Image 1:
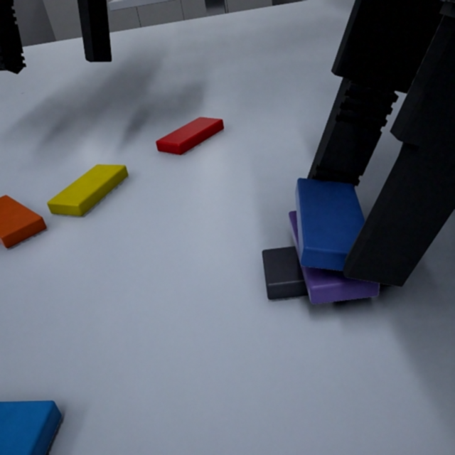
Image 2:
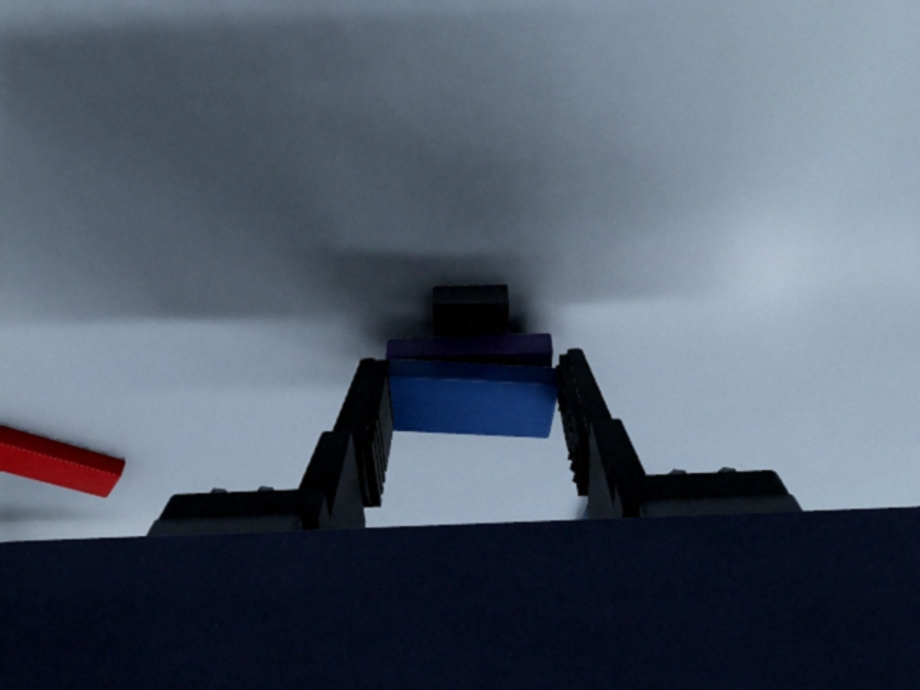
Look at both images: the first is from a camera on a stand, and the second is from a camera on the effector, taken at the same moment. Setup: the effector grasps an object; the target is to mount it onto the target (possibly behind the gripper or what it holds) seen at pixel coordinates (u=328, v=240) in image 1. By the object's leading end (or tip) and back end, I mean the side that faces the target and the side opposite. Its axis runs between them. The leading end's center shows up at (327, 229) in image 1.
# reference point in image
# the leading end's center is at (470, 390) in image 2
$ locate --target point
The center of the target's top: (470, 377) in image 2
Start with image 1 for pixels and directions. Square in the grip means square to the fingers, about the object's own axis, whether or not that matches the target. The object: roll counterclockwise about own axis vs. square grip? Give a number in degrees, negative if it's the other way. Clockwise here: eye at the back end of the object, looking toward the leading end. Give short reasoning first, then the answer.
Across its leading end, its midline runs from (296, 225) to (359, 232)
Square in the fingers, that would run from (297, 227) to (358, 230)
So it's rolled about 7° clockwise
Answer: -7
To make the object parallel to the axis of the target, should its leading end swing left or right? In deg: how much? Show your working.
Leading end at (327, 229)
10 mm back along its center line: (334, 201)
If it were straight, that would be at (327, 201)
The difference has a component of 7.4 px right
At about 3.39 px/mm, that's 7.4 / 3.39 = 2.2 mm
Its back end leans asin(2.2 / 10) = 13° that way, so its leading end points left
Answer: Right, 13°
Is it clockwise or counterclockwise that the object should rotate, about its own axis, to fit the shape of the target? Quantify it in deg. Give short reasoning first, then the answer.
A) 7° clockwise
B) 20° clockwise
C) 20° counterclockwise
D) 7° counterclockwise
Across its leading end, its midline runs from (296, 225) to (359, 232)
Matched to the target, that would run from (297, 227) to (358, 230)
So it's rolled about 7° clockwise
Answer: D
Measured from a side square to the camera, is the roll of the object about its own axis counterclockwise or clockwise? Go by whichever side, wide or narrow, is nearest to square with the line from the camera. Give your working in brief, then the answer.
Across its leading end, its midline runs from (296, 225) to (359, 232)
Square to the camera, that would run from (297, 222) to (359, 236)
So it's rolled about 13° counterclockwise
Answer: Counterclockwise
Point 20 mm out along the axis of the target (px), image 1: (327, 185)
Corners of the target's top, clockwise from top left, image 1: (287, 210), (342, 202), (381, 279), (309, 288)
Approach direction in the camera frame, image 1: [0.14, 0.83, 0.53]
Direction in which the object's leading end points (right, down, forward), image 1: [-0.08, 0.84, 0.54]
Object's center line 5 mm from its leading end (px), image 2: (470, 403)
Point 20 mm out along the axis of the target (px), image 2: (471, 442)
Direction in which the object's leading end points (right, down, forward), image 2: [0.00, -0.61, 0.79]
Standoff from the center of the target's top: 4.2 mm
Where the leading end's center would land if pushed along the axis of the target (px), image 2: (470, 377)
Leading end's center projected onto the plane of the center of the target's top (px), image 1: (328, 240)
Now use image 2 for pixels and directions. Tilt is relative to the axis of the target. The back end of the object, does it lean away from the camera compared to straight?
No
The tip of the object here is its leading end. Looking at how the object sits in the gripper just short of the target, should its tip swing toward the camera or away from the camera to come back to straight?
Its tip should swing 13° toward the camera.
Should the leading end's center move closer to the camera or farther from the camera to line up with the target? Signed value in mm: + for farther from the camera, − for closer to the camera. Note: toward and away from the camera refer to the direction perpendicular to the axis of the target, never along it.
-0.1
